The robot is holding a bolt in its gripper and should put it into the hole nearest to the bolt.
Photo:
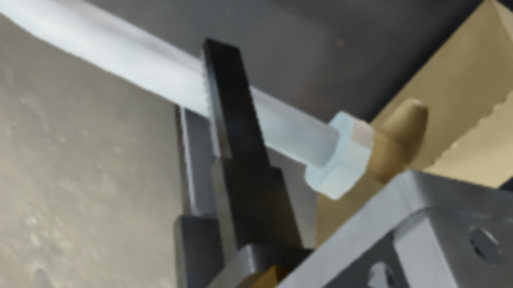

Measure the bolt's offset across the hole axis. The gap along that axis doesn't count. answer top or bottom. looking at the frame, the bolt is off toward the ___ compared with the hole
bottom
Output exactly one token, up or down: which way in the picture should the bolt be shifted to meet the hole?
up
